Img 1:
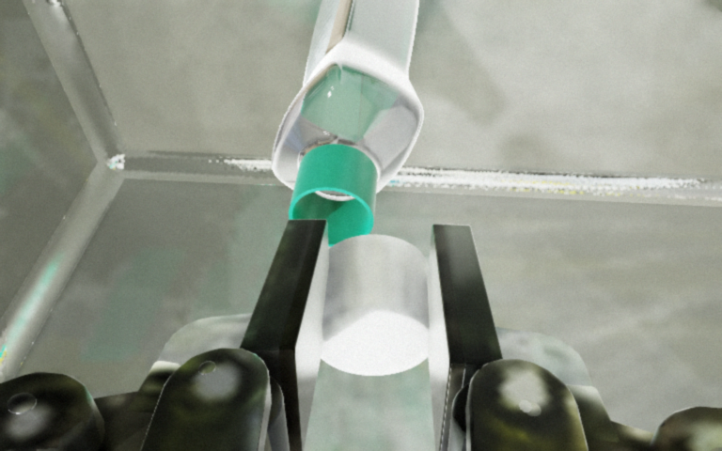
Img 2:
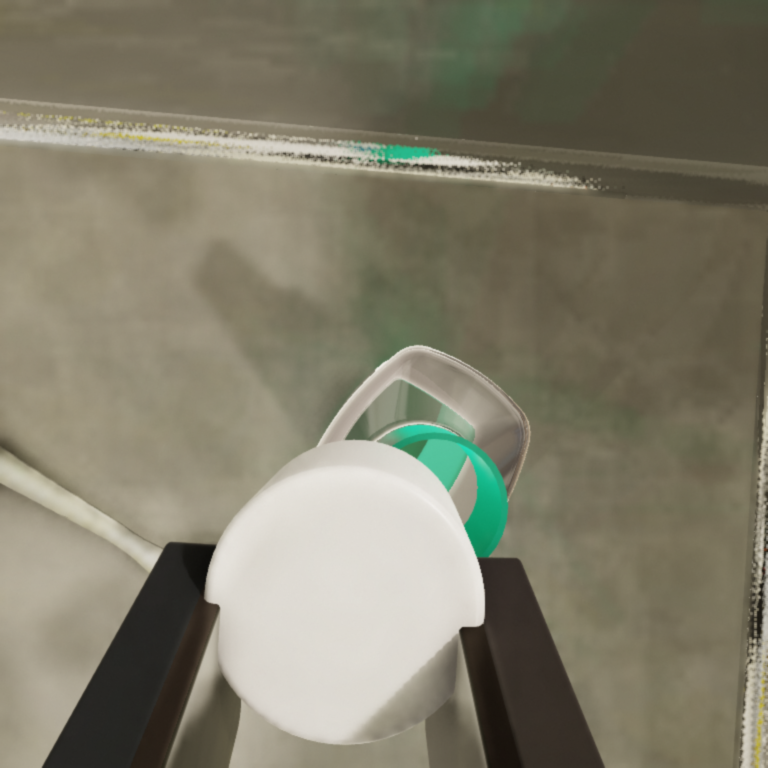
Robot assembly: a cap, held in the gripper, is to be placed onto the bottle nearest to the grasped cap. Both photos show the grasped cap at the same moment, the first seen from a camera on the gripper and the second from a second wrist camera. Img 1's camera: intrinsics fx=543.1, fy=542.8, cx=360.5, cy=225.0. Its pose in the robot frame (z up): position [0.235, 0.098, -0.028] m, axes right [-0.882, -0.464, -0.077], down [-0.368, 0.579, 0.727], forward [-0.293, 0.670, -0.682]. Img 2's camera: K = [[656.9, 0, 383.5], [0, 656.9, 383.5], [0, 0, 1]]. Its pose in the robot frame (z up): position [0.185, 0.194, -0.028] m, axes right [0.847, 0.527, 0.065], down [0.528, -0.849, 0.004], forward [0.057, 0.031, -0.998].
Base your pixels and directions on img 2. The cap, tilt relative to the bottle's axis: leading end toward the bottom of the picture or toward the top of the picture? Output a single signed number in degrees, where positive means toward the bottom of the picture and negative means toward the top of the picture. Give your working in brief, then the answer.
Leading end at (355, 547)
10 mm back along its center line: (349, 576)
If it were straight, that would be at (357, 574)
The difference has a component of 2.4 px toward the bottom of the picture
At about 10.72 px/mm, that's 2.4 / 10.72 = 0.2 mm
Its back end leans asin(0.2 / 10) = 1° that way, so its leading end points toward the top of the picture
Answer: -1
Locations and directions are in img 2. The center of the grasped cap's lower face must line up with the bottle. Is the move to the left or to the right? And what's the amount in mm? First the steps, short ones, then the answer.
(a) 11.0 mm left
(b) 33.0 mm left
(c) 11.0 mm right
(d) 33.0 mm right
Leading end at (355, 547), bottle at (434, 507)
Gap along the axis ≈ 16.5 mm
Pushed straight on, it lands at (352, 516)
Its miss has a component of 81.7 px to the left
Scale that way ≈ 7.44 px/mm
Offset = 81.7 / 7.44 = 11.0 mm
Answer: c
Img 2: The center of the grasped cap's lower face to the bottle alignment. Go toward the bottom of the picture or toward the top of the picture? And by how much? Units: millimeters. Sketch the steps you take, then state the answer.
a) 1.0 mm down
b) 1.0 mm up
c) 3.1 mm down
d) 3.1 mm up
Leading end at (355, 547), bottle at (434, 507)
Gap along the axis ≈ 16.5 mm
Pushed straight on, it lands at (352, 516)
Its miss has a component of 7.5 px toward the bottom of the picture
Scale that way ≈ 7.46 px/mm
Offset = 7.5 / 7.46 = 1.0 mm
Answer: b
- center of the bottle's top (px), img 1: (331, 218)
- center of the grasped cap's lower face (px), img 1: (372, 272)
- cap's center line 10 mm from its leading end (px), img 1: (373, 310)
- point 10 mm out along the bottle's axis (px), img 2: (446, 523)
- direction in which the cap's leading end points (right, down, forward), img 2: [0.01, -0.03, 1.00]
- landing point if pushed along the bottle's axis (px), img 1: (377, 216)
